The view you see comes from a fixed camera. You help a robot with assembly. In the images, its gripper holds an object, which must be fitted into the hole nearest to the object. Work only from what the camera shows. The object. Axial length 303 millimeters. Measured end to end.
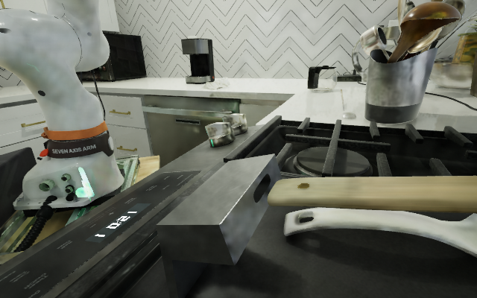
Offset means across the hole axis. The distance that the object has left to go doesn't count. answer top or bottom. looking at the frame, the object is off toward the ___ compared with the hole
bottom
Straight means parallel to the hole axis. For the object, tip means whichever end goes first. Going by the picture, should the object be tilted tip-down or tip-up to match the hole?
tip-down
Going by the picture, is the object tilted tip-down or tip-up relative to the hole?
tip-up
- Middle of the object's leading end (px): (273, 191)
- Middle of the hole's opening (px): (262, 187)
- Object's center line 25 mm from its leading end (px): (317, 191)
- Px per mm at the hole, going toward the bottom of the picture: 1.7
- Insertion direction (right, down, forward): [-0.86, 0.16, 0.49]
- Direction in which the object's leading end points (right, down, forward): [-0.87, 0.09, 0.49]
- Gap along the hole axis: 7 mm
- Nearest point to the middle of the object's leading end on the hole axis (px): (273, 186)
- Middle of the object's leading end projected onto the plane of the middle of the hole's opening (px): (262, 192)
